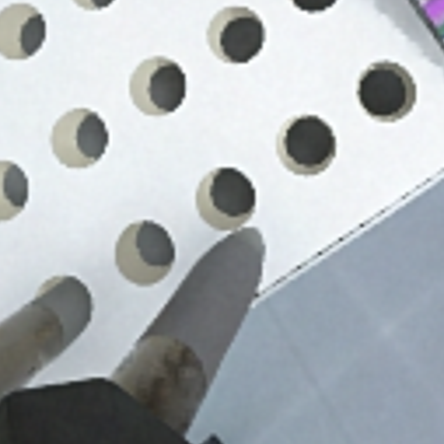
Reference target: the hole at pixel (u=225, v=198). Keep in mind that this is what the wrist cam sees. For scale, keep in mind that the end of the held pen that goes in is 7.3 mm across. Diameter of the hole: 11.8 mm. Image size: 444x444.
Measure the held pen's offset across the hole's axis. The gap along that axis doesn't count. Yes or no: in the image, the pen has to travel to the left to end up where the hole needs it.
Yes

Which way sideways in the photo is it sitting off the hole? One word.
right

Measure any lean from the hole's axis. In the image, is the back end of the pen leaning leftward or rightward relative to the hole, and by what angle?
Leftward, 8.0°

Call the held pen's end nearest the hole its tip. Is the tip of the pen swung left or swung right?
It's swung right.

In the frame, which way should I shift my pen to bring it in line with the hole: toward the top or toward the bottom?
top

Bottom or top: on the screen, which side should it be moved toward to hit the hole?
top

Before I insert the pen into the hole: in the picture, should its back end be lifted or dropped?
Lifted

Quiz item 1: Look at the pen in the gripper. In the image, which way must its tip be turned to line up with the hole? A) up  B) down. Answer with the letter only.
B

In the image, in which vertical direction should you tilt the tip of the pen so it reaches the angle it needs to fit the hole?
Down
